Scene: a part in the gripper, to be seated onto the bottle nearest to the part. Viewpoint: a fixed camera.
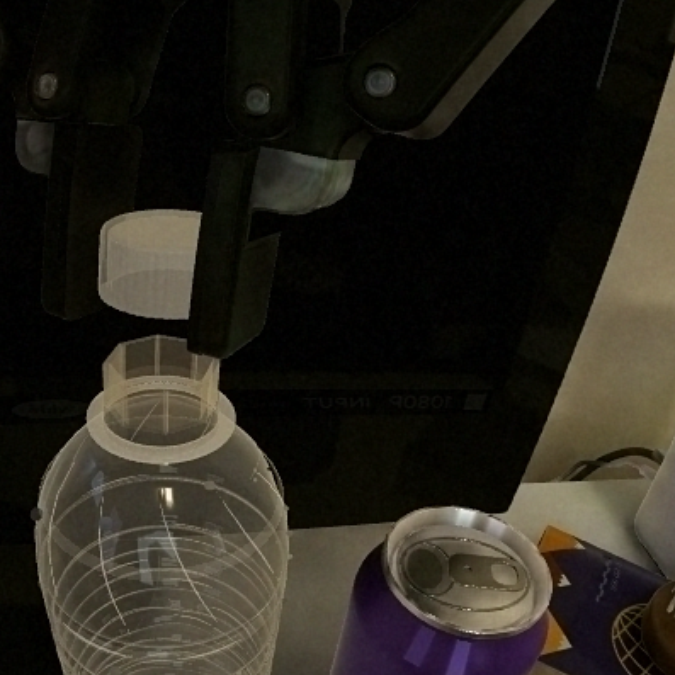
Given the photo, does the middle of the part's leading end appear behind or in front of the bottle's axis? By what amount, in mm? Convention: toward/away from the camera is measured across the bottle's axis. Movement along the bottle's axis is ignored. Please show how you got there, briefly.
Bottom at (170, 290), bottle at (161, 361)
Gap along the axis ≈ 12.8 mm
Pushed straight on, it lands at (167, 346)
Its miss has a component of 15.2 px away from the viewer
Scale that way ≈ 2.33 px/mm
Offset = 15.2 / 2.33 = 6.5 mm
Answer: behind, 6.5 mm
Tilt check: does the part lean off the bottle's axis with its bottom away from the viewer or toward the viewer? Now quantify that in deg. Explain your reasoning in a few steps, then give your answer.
If it were straight, the part would be seen about 67° from end-on
It's seen about 69° from end-on
Its rear end leans 69 - 67 = 2° away from the viewer, so its bottom points toward the viewer
Answer: toward, 2°
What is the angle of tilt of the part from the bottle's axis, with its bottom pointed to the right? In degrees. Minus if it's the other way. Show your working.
Bottom at (170, 290)
10 mm back along its center line: (173, 243)
If it were straight, that would be at (172, 244)
The difference has a component of 0.5 px to the right
At about 5.09 px/mm, that's 0.5 / 5.09 = 0.1 mm
Its rear end leans asin(0.1 / 10) = 1° that way, so its bottom points to the left
Answer: -1
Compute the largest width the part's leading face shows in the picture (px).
143 px
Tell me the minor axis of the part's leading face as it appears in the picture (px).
53 px
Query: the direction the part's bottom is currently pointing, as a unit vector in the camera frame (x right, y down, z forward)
[-0.16, 0.81, 0.56]
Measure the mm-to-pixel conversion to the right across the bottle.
4.9
